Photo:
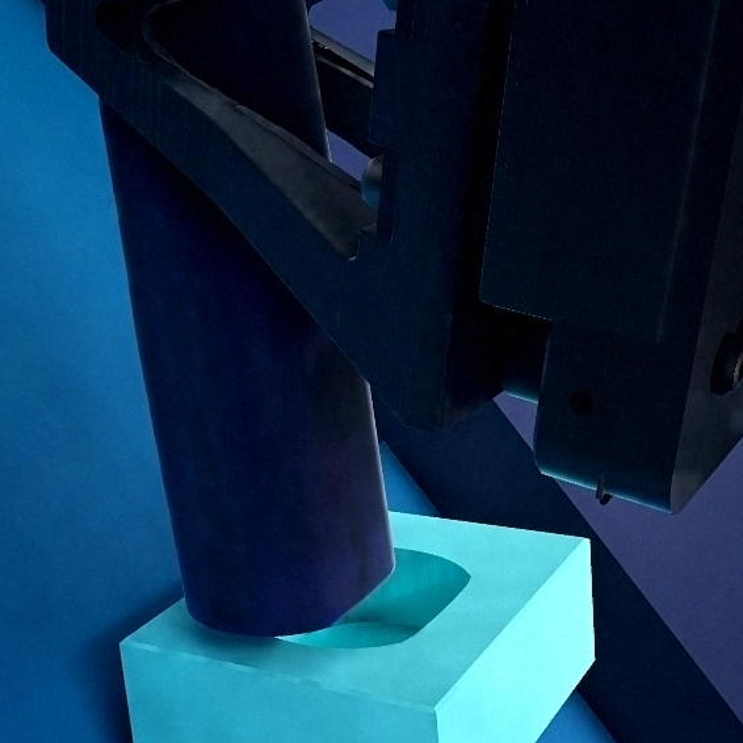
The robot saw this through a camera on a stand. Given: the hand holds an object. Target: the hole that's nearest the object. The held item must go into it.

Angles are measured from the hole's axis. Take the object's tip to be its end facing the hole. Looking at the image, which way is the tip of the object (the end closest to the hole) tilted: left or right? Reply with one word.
right
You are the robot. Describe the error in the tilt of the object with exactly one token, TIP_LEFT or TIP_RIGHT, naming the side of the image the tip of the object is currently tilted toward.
TIP_RIGHT
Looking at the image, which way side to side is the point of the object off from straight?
Right
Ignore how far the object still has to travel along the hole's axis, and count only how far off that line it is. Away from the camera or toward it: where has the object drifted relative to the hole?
Toward it
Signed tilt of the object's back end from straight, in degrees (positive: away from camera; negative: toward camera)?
+2°
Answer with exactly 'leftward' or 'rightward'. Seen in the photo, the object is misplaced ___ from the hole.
leftward
